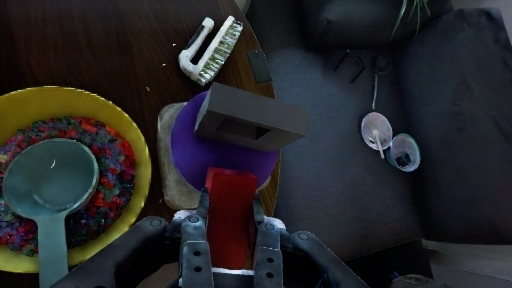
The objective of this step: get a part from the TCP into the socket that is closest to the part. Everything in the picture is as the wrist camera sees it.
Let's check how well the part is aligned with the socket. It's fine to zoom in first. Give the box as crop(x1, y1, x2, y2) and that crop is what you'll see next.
crop(120, 58, 350, 288)
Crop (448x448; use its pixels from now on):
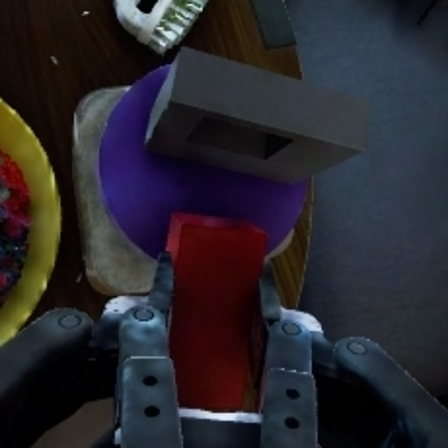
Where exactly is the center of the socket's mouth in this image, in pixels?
[237, 140]
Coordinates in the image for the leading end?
[217, 222]
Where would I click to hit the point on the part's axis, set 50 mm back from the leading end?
[195, 363]
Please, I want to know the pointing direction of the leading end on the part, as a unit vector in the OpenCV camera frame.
[0.15, -0.99, -0.02]
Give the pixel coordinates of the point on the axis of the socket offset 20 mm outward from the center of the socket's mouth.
[227, 193]
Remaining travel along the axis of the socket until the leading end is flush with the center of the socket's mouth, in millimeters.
30.4 mm
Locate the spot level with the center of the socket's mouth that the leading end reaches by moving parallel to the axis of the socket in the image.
[232, 139]
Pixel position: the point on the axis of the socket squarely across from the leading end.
[222, 222]
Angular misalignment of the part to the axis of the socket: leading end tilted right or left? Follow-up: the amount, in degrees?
Left, 1°
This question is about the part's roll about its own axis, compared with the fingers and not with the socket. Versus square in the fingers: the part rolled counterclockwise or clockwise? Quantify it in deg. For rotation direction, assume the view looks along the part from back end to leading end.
Clockwise, 9°
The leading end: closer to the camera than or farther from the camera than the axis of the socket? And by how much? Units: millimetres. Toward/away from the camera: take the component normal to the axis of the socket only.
Unclear from this view: probably between 3.0 mm closer and 7.0 mm farther. I'd look again from closer, or from another side.
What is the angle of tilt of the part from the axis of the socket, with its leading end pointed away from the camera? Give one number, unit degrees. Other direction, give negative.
-16
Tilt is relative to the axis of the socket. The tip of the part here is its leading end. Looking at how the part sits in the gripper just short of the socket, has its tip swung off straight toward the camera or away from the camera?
Its tip has swung 16° toward the camera.
